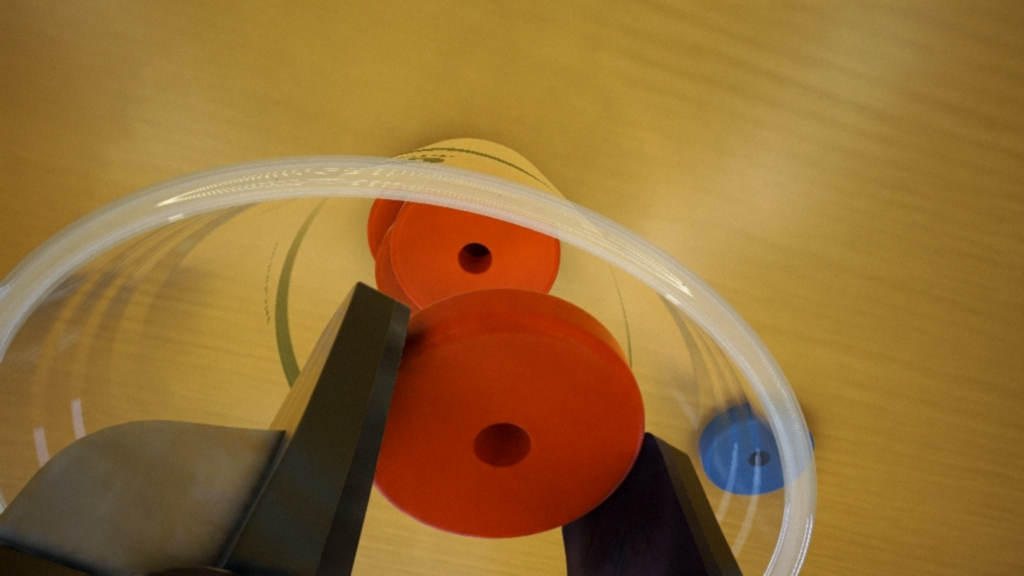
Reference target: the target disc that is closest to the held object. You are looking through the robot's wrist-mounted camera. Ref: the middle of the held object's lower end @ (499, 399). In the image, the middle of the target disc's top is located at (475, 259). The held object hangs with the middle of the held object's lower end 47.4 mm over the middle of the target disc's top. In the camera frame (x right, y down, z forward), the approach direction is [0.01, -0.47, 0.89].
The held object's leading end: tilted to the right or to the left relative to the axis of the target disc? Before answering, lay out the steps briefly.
Leading end at (499, 399)
10 mm back along its center line: (502, 450)
If it were straight, that would be at (497, 450)
The difference has a component of 5.1 px to the right
At about 7.83 px/mm, that's 5.1 / 7.83 = 0.7 mm
Its rear end leans asin(0.7 / 10) = 4° that way, so its leading end points to the left
=> left
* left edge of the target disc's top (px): (389, 250)
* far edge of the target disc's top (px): (468, 331)
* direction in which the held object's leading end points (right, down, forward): [-0.06, -0.47, 0.88]
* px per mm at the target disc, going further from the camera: 4.1
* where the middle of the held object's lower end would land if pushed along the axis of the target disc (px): (505, 260)
